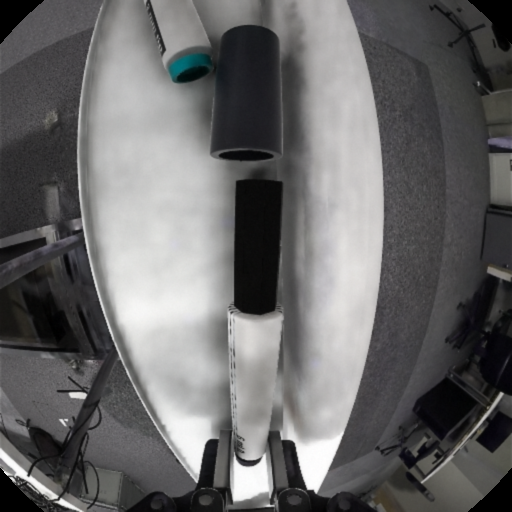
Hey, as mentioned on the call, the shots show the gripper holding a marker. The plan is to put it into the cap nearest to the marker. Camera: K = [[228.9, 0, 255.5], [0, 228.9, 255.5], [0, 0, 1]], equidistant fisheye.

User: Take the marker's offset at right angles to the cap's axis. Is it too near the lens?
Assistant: No

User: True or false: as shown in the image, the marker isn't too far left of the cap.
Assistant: True

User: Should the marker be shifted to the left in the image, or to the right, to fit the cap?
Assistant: It should be shifted to the left.

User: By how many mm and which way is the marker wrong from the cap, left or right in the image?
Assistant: 4 mm right
